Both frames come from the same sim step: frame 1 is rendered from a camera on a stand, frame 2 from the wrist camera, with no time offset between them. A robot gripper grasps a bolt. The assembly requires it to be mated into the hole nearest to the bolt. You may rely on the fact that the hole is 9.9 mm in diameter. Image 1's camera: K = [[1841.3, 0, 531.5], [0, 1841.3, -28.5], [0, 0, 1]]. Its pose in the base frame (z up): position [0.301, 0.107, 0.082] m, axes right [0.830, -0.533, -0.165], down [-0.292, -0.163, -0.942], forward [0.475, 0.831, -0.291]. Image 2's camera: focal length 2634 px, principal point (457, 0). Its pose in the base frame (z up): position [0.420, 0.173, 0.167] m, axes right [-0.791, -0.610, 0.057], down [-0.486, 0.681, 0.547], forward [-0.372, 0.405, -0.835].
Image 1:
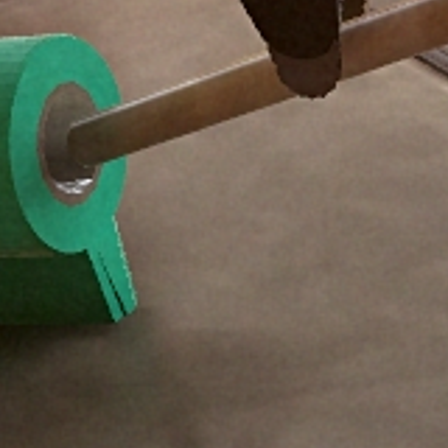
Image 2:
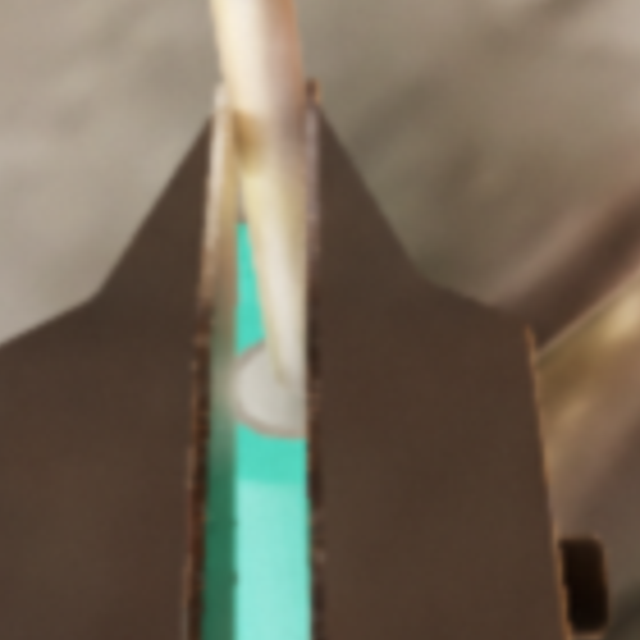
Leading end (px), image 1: (81, 144)
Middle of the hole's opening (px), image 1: (71, 143)
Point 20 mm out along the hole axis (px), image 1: (258, 134)
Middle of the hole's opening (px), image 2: (303, 382)
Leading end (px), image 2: (305, 368)
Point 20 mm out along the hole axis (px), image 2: (272, 162)
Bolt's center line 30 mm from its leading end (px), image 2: (267, 106)
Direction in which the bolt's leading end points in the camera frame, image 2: [0.04, 0.66, 0.75]
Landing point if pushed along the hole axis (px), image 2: (307, 382)
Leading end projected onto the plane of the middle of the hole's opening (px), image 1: (70, 144)
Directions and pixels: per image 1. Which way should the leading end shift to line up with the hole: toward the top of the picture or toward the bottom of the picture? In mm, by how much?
Up, 0.1 mm
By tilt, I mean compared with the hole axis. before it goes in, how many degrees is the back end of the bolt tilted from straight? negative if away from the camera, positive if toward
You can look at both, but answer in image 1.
+7°
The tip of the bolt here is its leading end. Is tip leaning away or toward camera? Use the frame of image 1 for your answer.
away
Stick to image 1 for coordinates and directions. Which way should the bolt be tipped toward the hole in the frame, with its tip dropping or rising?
rising
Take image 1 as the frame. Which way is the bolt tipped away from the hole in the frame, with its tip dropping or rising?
dropping
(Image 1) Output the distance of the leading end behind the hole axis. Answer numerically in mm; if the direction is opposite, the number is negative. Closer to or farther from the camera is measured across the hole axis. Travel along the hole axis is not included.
-0.3
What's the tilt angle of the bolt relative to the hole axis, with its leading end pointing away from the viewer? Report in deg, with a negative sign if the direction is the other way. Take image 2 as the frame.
15
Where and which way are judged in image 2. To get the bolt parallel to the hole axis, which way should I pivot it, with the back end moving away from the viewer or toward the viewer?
Away
